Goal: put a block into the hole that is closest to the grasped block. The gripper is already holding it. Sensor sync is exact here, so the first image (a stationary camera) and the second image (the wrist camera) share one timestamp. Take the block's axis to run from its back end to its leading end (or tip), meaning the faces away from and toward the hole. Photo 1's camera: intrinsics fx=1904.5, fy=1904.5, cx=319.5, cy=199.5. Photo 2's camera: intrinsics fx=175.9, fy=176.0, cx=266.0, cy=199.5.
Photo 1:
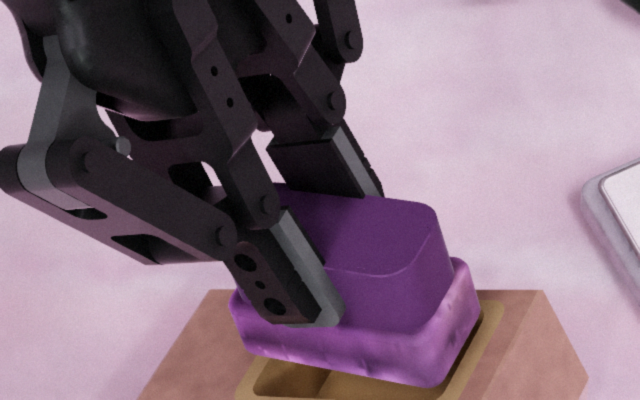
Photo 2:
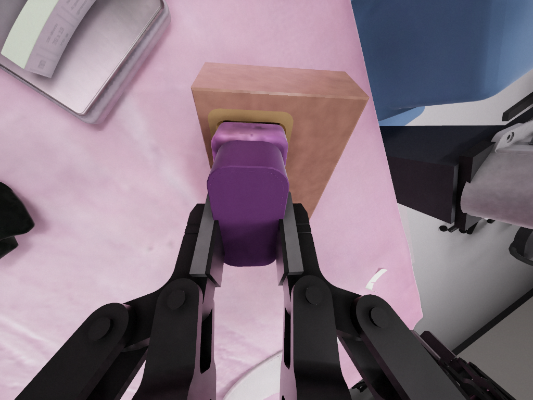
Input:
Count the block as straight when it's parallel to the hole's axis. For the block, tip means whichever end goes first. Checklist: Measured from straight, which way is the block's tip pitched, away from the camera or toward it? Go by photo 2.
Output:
The tip is pitched 12° away from the camera.
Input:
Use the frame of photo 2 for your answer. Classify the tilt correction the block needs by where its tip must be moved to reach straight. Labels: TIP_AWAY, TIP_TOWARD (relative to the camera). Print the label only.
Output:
TIP_TOWARD
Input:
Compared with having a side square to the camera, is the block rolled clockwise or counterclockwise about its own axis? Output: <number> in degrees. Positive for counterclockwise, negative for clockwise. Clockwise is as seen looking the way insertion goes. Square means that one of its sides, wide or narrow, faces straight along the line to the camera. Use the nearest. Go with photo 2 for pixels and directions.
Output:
1
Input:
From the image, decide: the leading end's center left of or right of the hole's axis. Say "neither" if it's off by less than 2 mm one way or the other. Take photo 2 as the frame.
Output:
neither
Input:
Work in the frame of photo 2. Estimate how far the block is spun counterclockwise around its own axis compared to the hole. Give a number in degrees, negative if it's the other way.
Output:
0
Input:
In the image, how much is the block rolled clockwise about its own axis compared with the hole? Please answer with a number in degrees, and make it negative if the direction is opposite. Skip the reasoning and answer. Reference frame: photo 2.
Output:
0
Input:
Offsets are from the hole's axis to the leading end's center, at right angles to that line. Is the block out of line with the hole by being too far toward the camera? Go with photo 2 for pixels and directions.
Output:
Yes
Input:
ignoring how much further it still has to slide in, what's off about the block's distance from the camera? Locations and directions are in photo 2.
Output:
it's too close
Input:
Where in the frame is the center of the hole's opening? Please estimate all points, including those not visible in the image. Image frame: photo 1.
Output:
(366, 352)
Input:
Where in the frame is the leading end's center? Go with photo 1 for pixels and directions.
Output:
(362, 331)
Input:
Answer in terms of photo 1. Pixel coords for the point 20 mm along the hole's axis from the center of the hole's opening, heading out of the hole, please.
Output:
(335, 302)
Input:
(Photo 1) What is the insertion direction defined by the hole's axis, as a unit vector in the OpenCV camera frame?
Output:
[0.43, 0.73, 0.52]
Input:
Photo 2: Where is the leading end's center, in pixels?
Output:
(251, 177)
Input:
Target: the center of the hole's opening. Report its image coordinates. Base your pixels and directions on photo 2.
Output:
(251, 171)
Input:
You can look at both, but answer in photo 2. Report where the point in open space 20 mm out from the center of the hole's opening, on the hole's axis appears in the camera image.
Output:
(251, 195)
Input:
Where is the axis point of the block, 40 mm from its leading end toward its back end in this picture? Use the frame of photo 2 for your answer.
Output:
(250, 229)
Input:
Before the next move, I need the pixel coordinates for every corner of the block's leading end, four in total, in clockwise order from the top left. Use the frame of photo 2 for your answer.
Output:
(217, 120), (284, 123), (273, 215), (228, 215)
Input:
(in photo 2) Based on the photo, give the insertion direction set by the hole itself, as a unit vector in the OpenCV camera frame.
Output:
[-0.04, -0.79, 0.62]
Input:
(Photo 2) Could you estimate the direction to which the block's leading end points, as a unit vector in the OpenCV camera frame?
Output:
[-0.05, -0.64, 0.76]
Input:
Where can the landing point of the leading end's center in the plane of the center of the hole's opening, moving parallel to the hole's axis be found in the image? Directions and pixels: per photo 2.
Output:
(251, 167)
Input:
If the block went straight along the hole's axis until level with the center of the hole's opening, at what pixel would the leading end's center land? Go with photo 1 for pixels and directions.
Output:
(375, 353)
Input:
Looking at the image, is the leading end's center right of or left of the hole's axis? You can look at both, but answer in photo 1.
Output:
Right
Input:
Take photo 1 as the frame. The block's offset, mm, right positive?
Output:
2.2 mm
